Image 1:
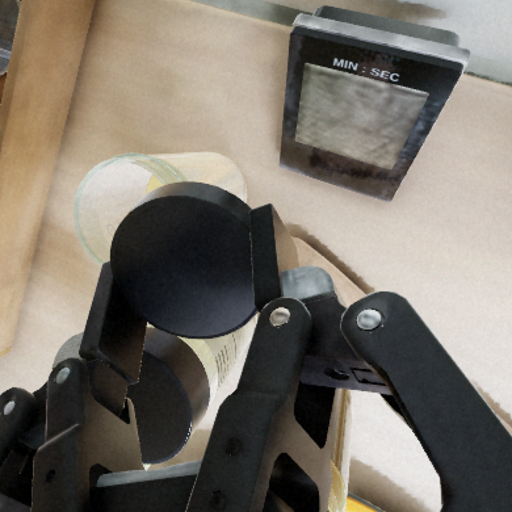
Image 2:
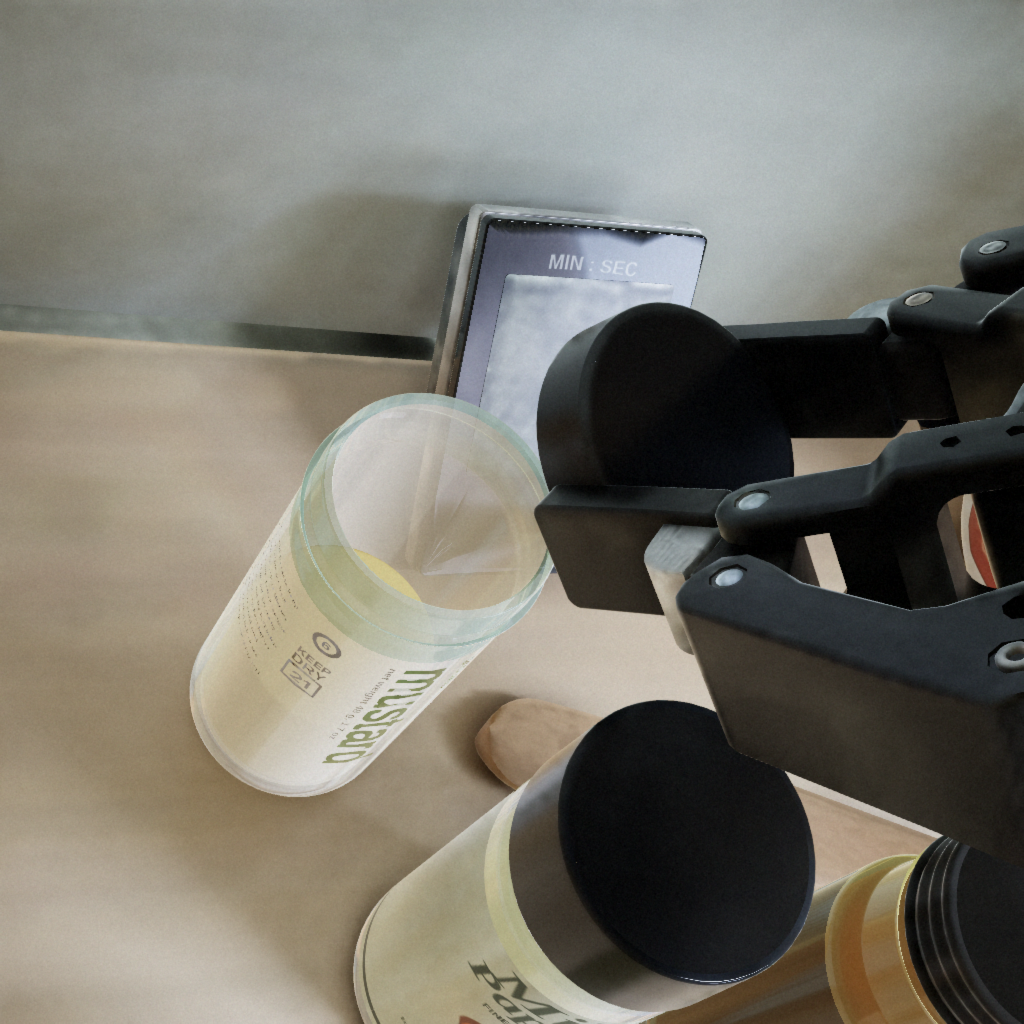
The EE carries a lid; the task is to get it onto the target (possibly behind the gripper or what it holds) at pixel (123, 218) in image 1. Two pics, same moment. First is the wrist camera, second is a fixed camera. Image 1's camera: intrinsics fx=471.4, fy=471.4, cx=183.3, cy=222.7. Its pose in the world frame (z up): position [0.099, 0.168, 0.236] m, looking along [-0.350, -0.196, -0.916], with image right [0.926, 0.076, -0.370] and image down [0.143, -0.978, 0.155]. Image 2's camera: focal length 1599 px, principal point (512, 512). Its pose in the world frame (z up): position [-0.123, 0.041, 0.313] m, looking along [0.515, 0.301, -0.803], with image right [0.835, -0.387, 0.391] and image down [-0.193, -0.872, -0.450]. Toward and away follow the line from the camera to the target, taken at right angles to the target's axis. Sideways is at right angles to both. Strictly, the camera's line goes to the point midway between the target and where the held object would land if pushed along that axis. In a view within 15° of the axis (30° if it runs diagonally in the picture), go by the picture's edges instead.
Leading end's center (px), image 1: (194, 254)
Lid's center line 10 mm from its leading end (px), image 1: (187, 269)
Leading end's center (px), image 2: (648, 455)
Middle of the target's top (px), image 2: (445, 501)
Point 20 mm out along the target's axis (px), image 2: (488, 447)
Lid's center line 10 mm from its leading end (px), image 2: (684, 439)
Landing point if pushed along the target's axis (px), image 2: (614, 490)
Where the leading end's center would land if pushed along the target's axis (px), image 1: (208, 246)

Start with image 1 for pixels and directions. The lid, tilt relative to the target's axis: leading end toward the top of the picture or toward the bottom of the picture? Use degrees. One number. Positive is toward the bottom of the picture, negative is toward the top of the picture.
-16.1

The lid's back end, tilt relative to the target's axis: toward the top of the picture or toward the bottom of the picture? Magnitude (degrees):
16.1° down

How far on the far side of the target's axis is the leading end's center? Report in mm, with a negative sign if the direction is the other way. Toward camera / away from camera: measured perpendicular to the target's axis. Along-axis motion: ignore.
-27.8

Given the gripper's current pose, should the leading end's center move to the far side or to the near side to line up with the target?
Far side

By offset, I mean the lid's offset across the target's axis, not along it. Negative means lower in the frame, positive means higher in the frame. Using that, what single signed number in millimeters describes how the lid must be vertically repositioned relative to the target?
+21.6 mm

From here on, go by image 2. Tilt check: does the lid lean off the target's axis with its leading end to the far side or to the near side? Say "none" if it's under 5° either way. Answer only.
none
